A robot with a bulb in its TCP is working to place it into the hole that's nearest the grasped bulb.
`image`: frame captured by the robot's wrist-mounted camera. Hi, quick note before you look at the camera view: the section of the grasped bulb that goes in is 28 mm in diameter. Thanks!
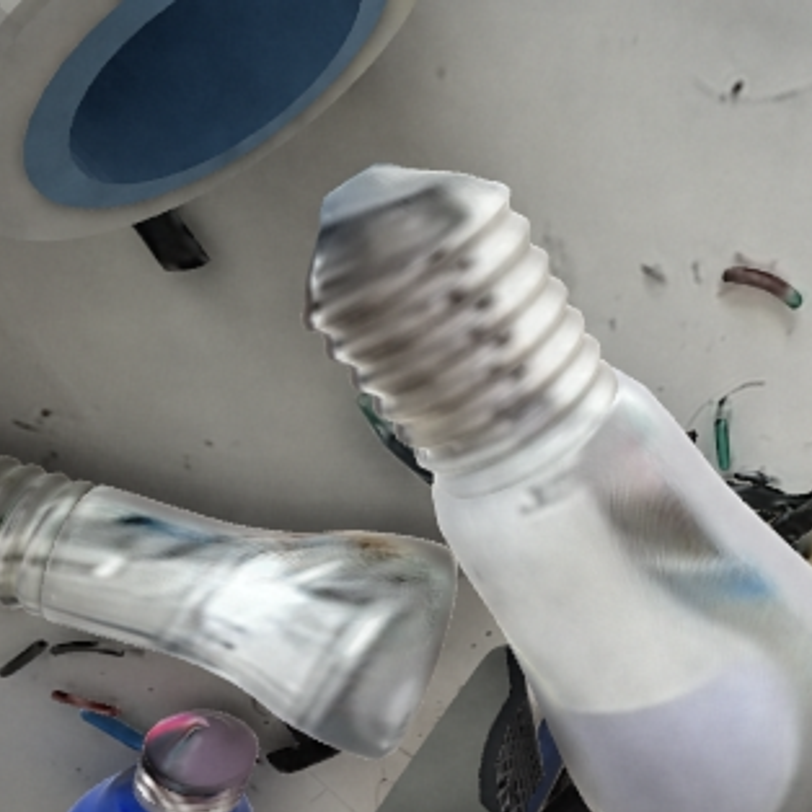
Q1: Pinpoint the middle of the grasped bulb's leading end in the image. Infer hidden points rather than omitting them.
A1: (350, 179)
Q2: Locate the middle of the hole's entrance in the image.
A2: (226, 79)
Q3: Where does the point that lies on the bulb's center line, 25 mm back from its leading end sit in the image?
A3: (495, 387)
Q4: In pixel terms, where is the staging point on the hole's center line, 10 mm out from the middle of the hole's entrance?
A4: (313, 192)
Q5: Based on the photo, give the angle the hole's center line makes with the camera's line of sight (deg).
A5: 72.3°
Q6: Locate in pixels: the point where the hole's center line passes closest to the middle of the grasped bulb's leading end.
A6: (310, 189)
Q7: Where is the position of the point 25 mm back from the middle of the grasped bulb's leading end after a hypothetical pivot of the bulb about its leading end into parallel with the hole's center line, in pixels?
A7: (506, 390)
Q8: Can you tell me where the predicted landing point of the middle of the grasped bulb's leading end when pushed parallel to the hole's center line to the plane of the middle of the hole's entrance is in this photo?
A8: (275, 78)
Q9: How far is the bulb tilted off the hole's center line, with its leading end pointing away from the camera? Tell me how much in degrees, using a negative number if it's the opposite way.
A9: -11.8
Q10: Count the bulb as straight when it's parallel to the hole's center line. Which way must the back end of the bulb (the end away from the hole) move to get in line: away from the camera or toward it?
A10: Toward it
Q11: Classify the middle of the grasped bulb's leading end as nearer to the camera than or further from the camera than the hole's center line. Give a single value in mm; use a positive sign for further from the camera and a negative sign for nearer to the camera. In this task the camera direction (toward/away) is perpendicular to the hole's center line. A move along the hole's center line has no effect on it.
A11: +6.5
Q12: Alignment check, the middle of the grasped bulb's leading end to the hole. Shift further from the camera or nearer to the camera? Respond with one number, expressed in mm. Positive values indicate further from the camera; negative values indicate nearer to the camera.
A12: -6.5
